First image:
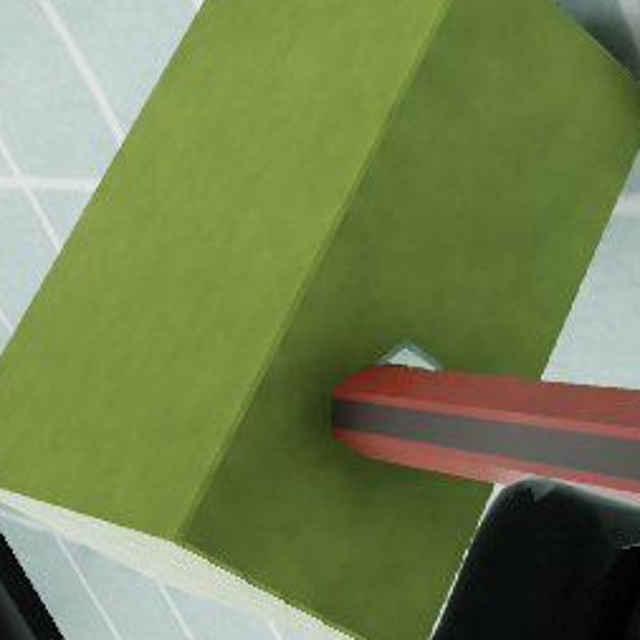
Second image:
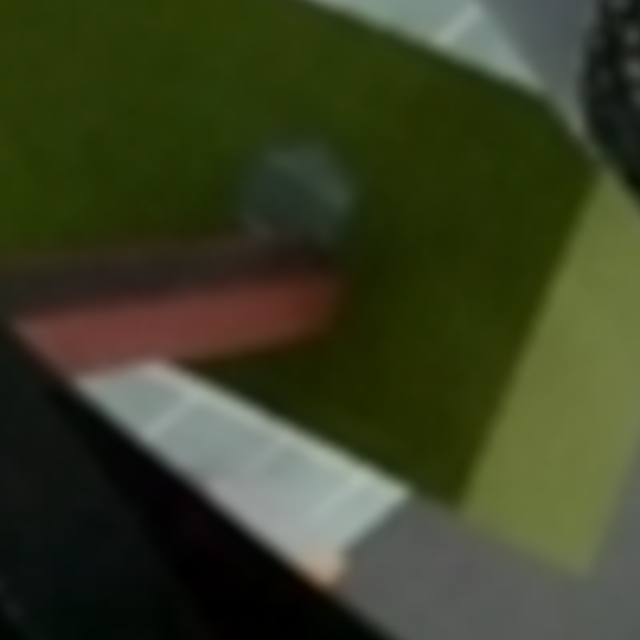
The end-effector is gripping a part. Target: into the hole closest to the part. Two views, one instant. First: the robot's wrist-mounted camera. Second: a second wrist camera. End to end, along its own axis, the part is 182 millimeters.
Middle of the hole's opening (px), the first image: (403, 395)
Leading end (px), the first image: (368, 410)
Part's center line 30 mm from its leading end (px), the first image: (552, 438)
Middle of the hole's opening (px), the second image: (294, 201)
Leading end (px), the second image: (293, 284)
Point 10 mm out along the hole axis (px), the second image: (255, 173)
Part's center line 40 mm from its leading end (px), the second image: (80, 314)
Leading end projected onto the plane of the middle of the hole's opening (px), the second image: (306, 293)
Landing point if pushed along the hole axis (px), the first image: (343, 406)

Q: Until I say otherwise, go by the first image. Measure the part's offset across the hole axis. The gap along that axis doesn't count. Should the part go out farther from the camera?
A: Yes

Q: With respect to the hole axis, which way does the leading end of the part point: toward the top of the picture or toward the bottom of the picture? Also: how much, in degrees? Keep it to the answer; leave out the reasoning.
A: Down, 1 deg

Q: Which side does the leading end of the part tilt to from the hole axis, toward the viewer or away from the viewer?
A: Away

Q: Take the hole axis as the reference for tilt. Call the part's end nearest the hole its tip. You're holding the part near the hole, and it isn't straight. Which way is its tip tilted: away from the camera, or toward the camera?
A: away

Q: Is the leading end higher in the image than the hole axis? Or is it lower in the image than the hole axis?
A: Lower

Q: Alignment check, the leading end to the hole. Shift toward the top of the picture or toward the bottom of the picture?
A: Up
